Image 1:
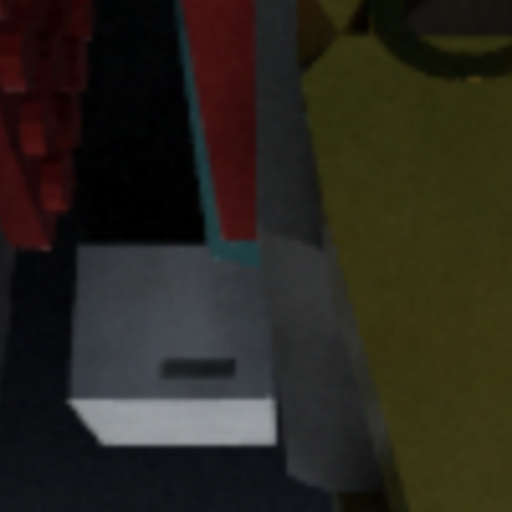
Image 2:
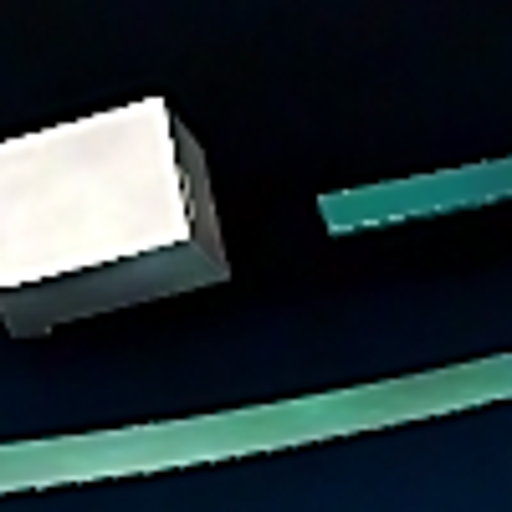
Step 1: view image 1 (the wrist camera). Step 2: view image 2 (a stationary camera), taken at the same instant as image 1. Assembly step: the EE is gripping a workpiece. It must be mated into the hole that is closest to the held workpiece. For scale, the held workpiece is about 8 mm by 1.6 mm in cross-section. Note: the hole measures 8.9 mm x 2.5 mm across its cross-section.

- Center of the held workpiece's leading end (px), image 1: [245, 259]
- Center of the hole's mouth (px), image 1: [197, 368]
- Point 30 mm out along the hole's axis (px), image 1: [179, 303]
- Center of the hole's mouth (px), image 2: [187, 194]
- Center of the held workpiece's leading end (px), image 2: [323, 216]
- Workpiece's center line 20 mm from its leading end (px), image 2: [441, 193]
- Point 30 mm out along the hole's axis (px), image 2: [372, 139]
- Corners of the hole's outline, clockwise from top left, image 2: [180, 165], [185, 171], [195, 222], [190, 217]
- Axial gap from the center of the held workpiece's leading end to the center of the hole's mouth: 18.8 mm
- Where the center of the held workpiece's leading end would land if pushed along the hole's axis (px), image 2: [211, 248]
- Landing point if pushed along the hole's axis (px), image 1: [250, 304]

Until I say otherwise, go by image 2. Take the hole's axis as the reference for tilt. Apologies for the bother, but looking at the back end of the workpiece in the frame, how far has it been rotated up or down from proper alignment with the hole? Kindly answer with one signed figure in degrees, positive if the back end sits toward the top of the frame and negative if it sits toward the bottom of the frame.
-6°

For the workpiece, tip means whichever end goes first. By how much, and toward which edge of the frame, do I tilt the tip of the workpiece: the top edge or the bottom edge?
6° toward the bottom edge

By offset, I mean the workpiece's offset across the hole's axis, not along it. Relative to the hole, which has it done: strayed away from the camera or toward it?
away

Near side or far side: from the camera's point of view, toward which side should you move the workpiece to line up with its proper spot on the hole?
Near side

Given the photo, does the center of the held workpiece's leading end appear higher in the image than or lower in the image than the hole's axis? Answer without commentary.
Lower

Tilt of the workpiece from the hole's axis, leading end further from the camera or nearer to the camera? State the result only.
Nearer

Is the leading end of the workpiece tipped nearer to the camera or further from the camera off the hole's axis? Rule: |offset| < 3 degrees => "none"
Nearer

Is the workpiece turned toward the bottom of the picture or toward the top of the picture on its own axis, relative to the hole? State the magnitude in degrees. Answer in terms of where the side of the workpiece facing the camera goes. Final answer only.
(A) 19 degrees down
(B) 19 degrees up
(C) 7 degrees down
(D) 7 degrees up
B
